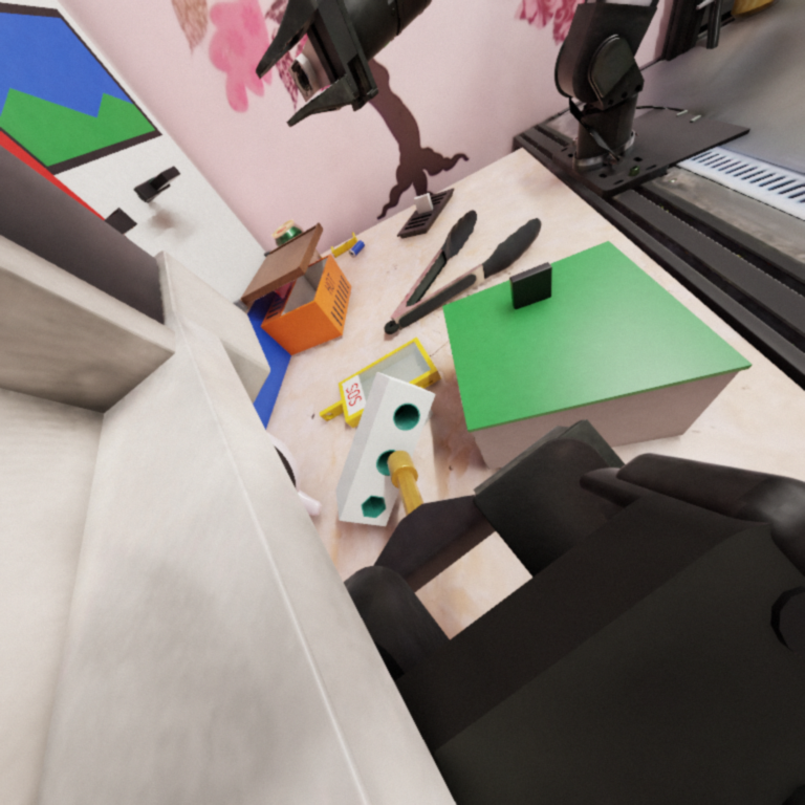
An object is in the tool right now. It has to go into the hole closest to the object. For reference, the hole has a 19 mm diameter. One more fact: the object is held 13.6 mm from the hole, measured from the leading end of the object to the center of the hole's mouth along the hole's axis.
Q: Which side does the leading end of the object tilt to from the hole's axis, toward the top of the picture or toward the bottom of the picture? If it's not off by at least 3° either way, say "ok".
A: Up
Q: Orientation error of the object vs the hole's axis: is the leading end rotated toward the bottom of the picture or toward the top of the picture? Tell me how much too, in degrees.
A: Up, 5°
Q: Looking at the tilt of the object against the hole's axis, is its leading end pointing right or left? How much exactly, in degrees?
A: Right, 7°
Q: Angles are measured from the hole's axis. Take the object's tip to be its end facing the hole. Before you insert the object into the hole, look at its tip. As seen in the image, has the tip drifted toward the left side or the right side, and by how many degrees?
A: The right side, 7 degrees
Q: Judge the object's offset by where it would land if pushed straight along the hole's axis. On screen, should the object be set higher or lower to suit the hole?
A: lower
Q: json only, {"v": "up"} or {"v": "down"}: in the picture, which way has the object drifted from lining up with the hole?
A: {"v": "up"}
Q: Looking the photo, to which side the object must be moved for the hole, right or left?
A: Left
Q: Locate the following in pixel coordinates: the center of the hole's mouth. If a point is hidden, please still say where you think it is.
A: [389, 462]
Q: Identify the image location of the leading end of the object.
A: [399, 459]
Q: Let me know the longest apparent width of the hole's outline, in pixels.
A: 26 px
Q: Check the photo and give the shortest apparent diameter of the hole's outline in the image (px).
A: 22 px
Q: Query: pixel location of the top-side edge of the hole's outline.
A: [389, 451]
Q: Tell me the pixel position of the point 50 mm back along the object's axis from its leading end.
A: [415, 508]
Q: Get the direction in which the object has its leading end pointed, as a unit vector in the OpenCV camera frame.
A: [-0.18, -0.30, 0.94]
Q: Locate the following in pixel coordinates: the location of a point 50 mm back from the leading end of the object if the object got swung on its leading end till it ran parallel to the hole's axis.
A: [426, 500]
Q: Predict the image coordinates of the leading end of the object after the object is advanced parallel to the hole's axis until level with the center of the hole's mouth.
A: [393, 452]
